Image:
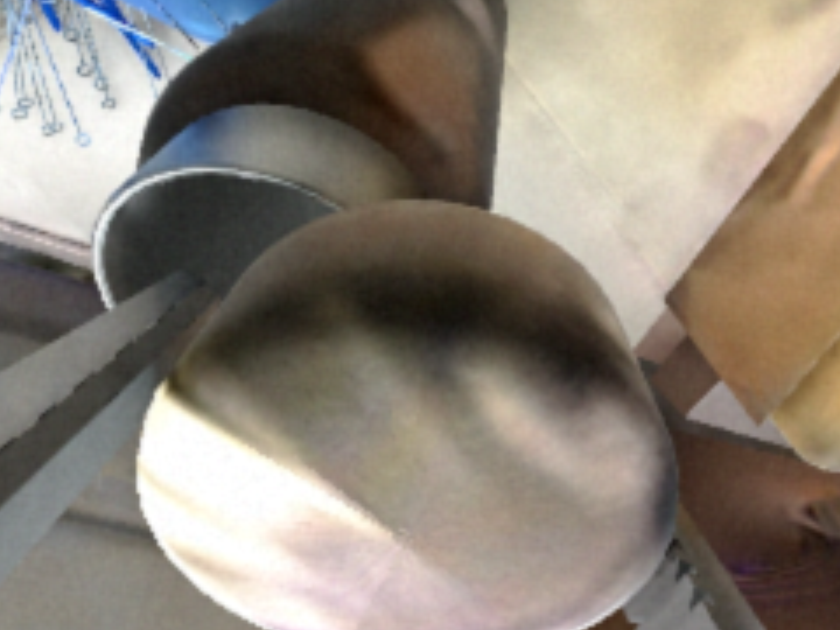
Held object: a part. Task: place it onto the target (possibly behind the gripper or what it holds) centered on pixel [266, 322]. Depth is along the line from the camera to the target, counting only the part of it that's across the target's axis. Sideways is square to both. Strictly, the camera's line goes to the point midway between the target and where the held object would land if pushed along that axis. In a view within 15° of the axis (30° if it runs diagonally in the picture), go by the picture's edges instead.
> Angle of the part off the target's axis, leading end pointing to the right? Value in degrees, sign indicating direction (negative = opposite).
-1
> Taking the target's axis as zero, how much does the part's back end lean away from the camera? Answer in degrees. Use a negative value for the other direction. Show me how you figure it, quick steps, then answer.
Leading end at (421, 395)
20 mm back along its center line: (410, 491)
If it were straight, that would be at (401, 504)
The difference has a component of 14.0 px nearer to the camera
At about 3.9 px/mm, that's 14.0 / 3.9 = 3.6 mm
Its back end leans asin(3.6 / 20) = 10° that way, so its leading end points further from the camera
=> -10
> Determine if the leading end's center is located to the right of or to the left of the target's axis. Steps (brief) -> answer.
Leading end at (421, 395), target at (266, 322)
Gap along the axis ≈ 7.3 mm
Pushed straight on, it lands at (427, 364)
Its miss has a component of 165.7 px to the right
Scale that way ≈ 5.77 px/mm
Offset = 165.7 / 5.77 = 28.7 mm
=> right
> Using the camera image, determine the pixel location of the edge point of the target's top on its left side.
(86, 263)
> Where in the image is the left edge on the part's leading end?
(217, 331)
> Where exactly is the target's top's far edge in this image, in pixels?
(248, 418)
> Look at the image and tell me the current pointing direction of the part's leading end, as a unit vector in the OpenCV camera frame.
[0.04, -0.54, 0.84]
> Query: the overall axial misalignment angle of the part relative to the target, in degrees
10
